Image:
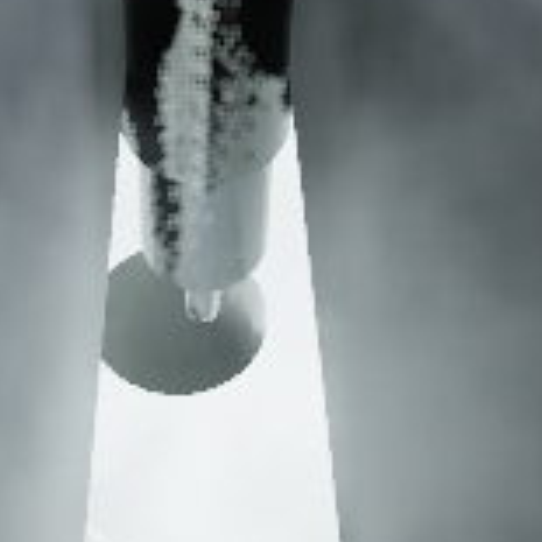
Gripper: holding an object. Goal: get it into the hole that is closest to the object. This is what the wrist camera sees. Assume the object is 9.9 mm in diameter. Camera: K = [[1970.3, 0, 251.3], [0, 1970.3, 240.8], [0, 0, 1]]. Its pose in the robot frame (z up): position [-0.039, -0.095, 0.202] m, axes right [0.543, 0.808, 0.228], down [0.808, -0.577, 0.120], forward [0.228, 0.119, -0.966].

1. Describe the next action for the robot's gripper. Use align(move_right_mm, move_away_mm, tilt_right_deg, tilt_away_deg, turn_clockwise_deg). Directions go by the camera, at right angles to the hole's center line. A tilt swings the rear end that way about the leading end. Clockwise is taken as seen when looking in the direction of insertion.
align(-1.7, 3.3, -1, 2, 0)
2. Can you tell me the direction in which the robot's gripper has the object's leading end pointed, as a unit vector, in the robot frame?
[0.61, -0.24, -0.76]
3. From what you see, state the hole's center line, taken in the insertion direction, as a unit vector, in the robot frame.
[0.63, -0.24, -0.73]
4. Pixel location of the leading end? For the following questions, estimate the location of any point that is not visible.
(202, 312)
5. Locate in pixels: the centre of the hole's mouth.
(178, 317)
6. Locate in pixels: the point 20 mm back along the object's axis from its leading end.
(206, 136)
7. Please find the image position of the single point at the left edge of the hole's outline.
(88, 319)
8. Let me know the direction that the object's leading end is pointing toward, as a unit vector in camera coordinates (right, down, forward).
[-0.03, 0.54, 0.84]
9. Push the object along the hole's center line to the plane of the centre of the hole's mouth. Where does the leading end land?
(203, 358)
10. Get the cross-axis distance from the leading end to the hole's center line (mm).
3.7 mm
